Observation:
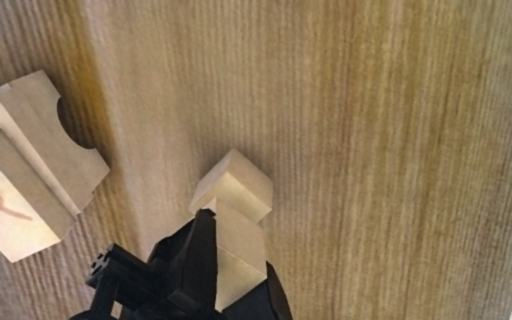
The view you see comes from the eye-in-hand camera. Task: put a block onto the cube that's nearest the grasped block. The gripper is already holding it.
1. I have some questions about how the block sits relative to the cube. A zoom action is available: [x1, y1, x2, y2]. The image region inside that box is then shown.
[150, 150, 320, 320]
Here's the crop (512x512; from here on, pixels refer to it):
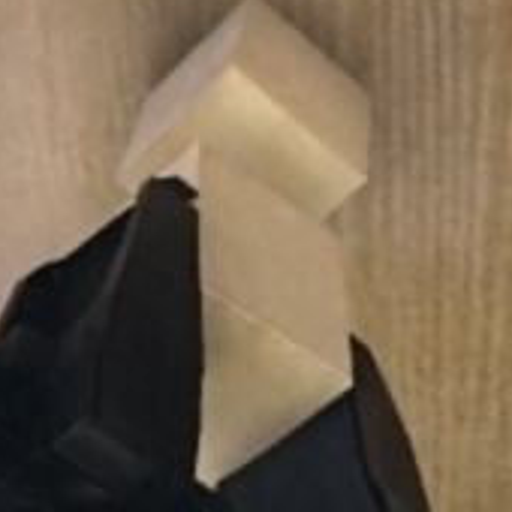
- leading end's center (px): (208, 242)
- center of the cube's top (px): (240, 181)
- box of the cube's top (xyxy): [111, 64, 370, 287]
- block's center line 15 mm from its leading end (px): (206, 313)
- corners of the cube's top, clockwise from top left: (111, 181), (231, 64), (370, 180), (247, 287)
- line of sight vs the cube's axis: 33°
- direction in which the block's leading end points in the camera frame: [-0.06, -0.53, 0.85]
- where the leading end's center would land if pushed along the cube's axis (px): (218, 198)
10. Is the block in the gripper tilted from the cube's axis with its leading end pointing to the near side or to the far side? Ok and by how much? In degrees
6° to the near side
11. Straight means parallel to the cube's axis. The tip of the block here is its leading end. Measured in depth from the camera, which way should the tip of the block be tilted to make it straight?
Away from the camera
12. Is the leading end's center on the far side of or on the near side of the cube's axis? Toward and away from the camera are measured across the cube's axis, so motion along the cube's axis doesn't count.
far side
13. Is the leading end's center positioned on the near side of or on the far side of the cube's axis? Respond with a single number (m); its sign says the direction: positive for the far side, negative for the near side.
0.0041
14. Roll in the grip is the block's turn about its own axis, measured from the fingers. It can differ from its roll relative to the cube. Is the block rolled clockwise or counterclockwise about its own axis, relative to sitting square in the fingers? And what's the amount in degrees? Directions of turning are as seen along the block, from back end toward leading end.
5° counterclockwise
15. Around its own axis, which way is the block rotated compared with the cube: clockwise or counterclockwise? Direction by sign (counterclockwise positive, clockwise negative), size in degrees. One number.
-1
